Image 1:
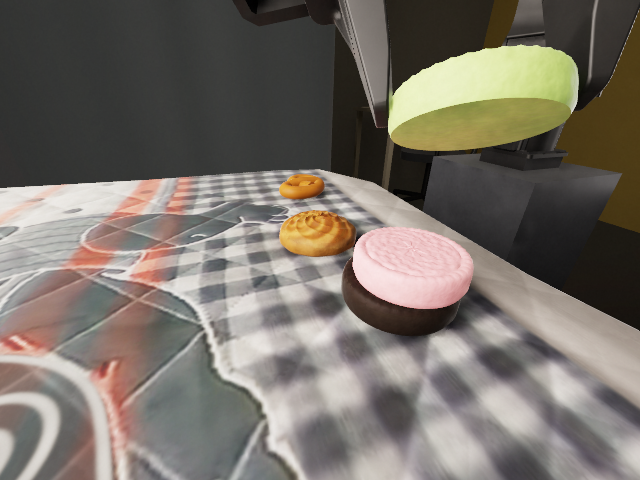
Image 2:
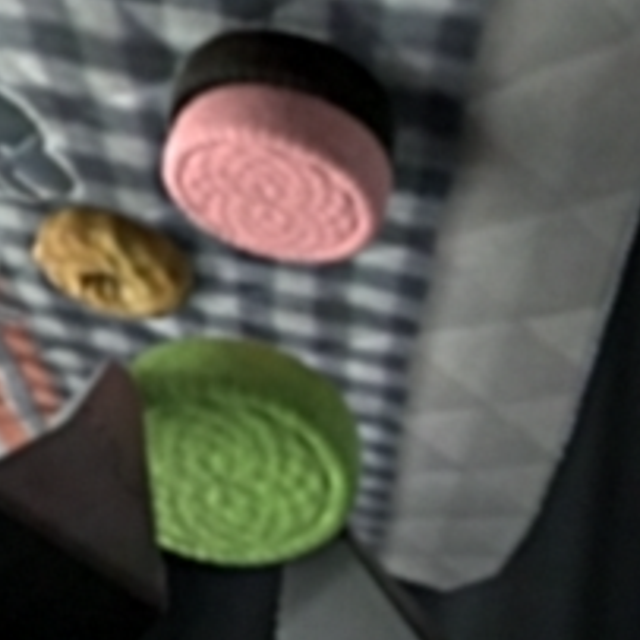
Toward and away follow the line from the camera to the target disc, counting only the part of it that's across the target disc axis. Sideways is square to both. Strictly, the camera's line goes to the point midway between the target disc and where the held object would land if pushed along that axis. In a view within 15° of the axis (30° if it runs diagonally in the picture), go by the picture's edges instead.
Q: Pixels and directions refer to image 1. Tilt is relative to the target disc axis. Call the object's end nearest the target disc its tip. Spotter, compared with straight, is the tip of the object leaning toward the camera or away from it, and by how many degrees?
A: Toward the camera, 21.5°

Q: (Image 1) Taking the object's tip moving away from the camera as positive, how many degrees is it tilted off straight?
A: -21.5°

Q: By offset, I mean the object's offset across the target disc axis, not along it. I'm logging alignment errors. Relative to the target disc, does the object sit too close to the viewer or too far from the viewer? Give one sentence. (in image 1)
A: It sits too close to the viewer.

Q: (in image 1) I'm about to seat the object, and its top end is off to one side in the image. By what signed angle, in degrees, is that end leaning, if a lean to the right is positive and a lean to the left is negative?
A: -9.6°

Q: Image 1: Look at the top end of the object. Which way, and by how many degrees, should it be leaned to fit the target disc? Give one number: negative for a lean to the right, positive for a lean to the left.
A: -9.6°

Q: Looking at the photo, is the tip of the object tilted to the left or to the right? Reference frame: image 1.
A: To the right.

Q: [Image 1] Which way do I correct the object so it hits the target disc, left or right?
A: left

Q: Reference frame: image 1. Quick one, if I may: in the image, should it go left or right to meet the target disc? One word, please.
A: left
